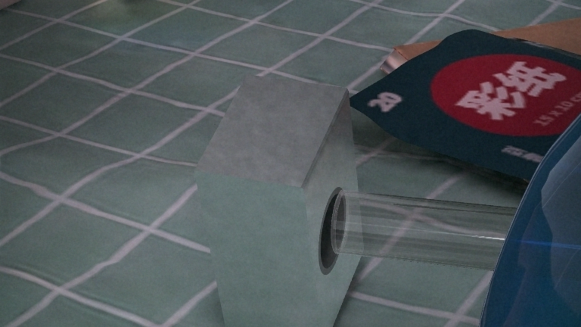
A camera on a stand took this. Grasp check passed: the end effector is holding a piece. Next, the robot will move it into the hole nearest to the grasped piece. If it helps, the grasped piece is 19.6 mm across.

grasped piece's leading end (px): (338, 221)
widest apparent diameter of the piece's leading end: 65 px
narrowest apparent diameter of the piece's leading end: 15 px
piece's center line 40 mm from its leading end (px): (470, 235)
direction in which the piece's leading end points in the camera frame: [-0.96, -0.09, 0.27]
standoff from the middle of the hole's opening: 0.001 m
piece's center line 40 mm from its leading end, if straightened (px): (468, 243)
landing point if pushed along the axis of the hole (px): (334, 220)
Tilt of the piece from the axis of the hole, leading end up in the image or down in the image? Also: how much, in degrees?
down, 3.2°
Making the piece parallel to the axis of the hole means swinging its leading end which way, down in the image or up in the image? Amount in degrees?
up, 3.2°
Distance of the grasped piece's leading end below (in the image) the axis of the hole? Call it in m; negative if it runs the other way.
-0.003
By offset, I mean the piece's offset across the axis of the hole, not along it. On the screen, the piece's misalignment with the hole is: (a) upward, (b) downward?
(a) upward
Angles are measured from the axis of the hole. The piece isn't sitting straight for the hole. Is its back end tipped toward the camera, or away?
Away
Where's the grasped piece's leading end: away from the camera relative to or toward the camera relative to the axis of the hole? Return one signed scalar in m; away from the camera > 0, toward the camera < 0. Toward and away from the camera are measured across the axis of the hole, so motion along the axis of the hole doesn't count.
0.000
